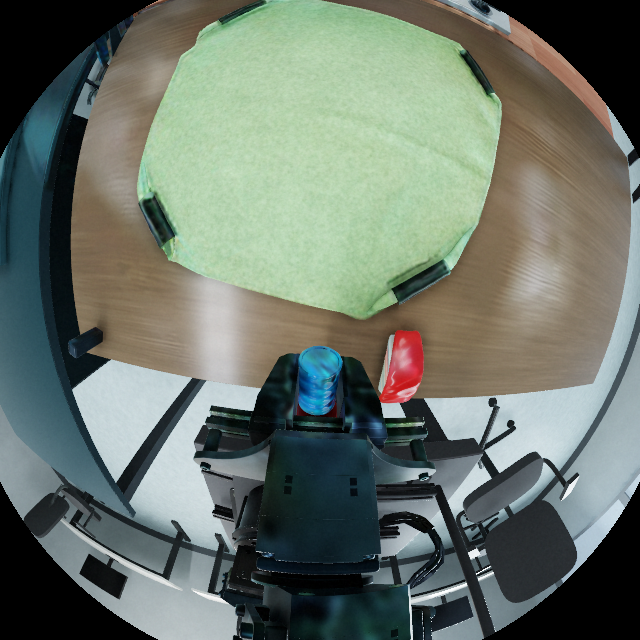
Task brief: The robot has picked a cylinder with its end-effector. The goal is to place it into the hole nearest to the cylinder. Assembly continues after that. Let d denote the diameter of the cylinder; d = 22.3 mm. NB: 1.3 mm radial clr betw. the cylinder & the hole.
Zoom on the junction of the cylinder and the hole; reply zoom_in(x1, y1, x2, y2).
zoom_in(250, 340, 380, 470)
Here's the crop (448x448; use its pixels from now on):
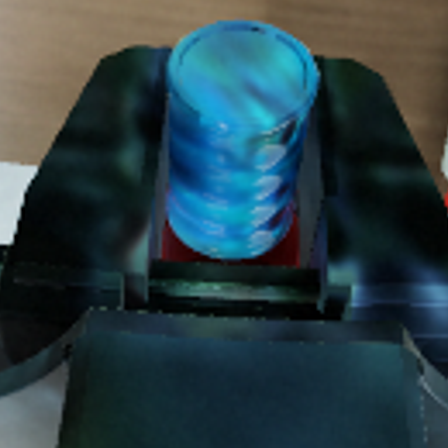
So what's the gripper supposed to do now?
Move the cylinder 1.9 mm to the right and 6.8 mm nearer to the camera. Then guide it straight in.
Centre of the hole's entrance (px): [236, 244]
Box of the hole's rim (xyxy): [163, 188, 309, 307]
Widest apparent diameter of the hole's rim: 146 px
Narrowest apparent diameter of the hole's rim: 118 px
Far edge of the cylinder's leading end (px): [235, 159]
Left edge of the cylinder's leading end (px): [166, 200]
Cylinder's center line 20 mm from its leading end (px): [236, 135]
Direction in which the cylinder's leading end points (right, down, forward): [-0.06, 0.81, 0.59]
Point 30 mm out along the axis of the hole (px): [250, 130]
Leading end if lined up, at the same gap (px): [237, 240]
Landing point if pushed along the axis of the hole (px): [229, 212]
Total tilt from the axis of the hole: 1 deg
